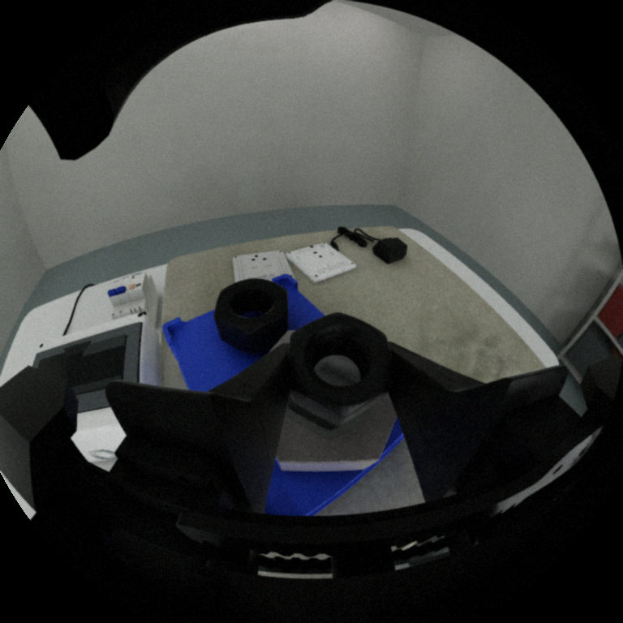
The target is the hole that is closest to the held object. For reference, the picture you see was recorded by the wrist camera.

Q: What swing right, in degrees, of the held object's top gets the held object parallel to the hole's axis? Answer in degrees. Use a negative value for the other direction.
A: 1
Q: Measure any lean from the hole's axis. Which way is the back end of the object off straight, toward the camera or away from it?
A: Toward the camera, by 11°.
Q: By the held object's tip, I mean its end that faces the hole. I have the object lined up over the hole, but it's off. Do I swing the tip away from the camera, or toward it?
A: Toward the camera.
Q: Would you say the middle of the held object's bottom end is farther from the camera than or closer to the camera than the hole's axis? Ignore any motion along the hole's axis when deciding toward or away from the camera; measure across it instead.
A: closer
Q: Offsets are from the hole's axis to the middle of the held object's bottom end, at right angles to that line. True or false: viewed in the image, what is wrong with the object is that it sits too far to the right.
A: True
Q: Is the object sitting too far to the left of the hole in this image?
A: No
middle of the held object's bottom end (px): (335, 379)
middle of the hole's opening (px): (327, 388)
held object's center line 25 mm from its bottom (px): (341, 358)
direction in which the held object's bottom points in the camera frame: [0.00, 0.58, 0.81]
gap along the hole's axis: 19 mm
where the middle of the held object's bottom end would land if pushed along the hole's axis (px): (330, 396)
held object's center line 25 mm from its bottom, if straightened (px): (344, 349)
